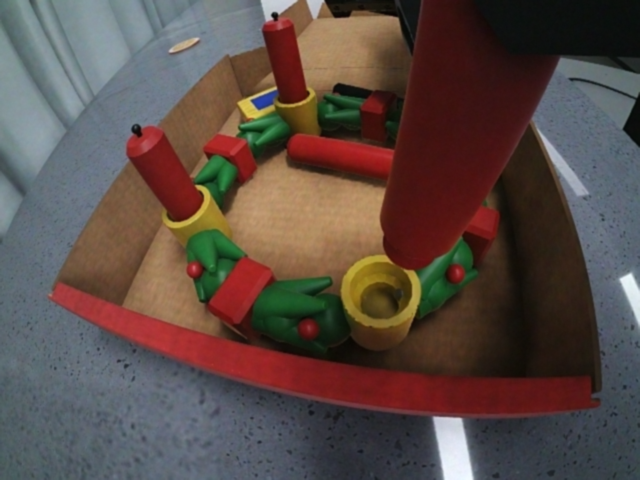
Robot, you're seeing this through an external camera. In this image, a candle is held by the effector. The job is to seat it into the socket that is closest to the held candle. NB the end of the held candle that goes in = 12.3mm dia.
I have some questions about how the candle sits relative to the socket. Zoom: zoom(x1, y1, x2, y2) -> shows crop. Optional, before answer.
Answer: zoom(220, 40, 550, 370)
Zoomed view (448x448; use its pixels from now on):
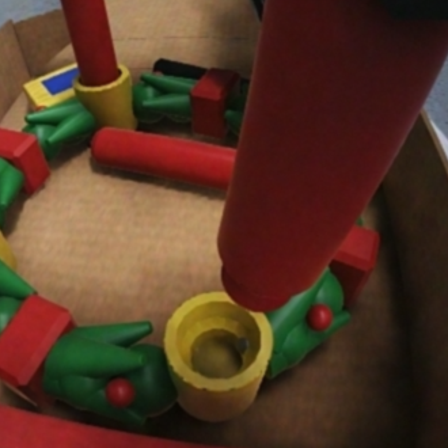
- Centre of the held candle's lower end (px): (256, 281)
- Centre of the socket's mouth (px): (218, 338)
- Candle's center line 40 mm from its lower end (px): (343, 63)
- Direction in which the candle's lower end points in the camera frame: [0.02, 0.50, 0.86]
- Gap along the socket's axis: 25.2 mm
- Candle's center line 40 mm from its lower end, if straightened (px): (285, 44)
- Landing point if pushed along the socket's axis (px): (243, 345)
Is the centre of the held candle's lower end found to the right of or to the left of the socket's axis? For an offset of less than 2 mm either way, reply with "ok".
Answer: Right
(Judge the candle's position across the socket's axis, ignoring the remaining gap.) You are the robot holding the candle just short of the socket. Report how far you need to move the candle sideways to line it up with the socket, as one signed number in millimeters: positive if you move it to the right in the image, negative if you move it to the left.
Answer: -5.6 mm
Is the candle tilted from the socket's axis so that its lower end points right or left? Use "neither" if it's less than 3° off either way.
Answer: Left
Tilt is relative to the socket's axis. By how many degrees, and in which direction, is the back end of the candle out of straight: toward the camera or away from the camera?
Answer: 3°, toward the camera
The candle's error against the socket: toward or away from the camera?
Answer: Toward
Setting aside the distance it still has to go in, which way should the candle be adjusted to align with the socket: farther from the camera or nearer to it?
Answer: Farther
